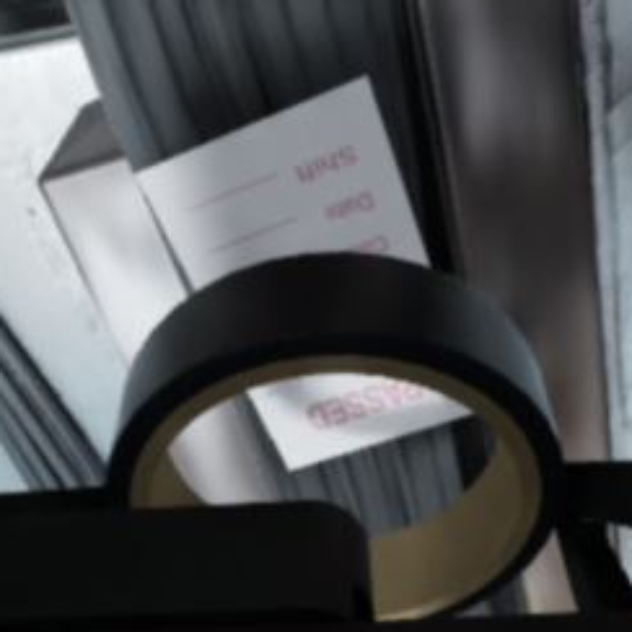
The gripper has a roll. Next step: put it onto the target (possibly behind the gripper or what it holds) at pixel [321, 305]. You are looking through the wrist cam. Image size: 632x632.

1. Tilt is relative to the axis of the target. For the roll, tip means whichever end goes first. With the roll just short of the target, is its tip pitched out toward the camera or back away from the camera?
Out toward the camera

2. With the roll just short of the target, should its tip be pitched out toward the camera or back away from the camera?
Back away from the camera

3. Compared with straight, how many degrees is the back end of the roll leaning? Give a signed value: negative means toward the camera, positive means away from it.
+9°

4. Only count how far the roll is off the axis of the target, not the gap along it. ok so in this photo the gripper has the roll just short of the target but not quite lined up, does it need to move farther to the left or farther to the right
farther to the left

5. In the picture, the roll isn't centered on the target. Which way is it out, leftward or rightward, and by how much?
Rightward, 2.5 mm

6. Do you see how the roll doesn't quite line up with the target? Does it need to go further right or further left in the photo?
It needs to go further left.

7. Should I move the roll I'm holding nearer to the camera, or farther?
I should move it nearer.
